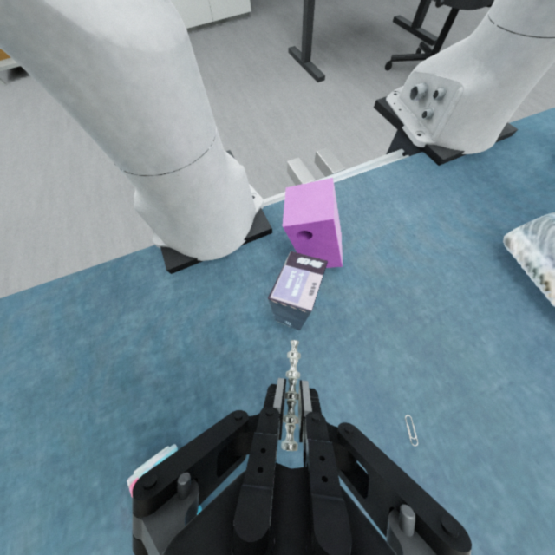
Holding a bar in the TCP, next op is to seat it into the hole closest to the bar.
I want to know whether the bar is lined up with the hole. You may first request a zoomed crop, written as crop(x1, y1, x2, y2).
crop(150, 190, 370, 410)
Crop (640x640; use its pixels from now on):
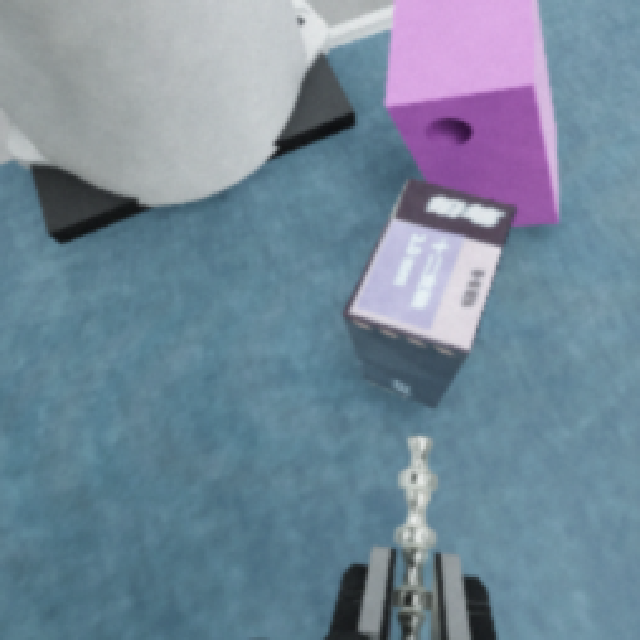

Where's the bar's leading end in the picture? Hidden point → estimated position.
[420, 436]

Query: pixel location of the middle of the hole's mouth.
[448, 132]

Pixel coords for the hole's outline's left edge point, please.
[424, 132]

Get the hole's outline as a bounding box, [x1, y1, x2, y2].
[425, 118, 472, 145]

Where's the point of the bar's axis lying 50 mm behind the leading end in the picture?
[411, 619]

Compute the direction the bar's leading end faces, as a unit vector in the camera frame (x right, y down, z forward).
[0.09, -0.85, 0.52]

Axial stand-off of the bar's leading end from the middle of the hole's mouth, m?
0.111 m

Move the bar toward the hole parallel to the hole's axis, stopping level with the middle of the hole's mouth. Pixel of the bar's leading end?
[435, 140]

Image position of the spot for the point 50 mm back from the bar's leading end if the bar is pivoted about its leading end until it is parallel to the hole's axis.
[411, 617]

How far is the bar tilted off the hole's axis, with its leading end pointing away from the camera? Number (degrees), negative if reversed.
+9

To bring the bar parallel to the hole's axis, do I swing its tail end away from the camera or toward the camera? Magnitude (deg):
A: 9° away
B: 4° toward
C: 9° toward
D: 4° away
A

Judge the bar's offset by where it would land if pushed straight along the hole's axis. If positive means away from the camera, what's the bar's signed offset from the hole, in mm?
+5 mm

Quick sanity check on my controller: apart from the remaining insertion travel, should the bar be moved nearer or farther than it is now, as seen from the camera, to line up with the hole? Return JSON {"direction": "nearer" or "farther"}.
{"direction": "nearer"}
